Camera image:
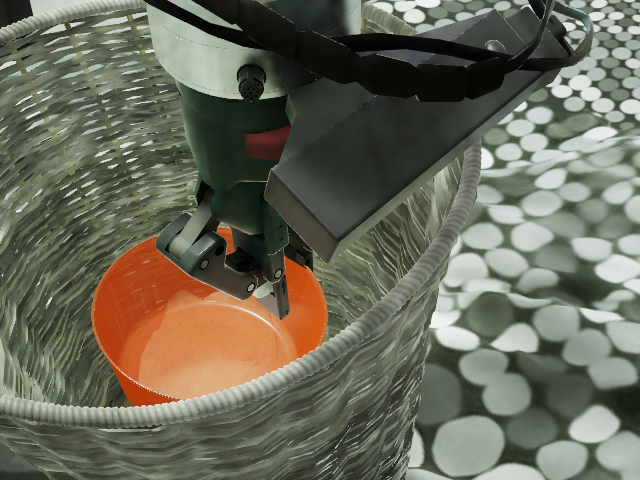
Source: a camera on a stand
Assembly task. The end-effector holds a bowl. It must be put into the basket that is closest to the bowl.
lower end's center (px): (209, 365)
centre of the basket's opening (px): (216, 344)
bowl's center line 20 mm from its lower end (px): (210, 342)
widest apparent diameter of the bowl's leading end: 173 px
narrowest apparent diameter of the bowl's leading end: 136 px
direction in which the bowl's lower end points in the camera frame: [-0.09, 0.71, 0.70]
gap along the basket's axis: 8.2 mm
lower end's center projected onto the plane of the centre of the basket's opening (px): (210, 375)
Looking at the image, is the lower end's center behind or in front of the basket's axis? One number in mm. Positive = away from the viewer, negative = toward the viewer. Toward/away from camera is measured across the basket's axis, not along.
-21.1
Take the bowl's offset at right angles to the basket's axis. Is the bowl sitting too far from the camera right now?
No
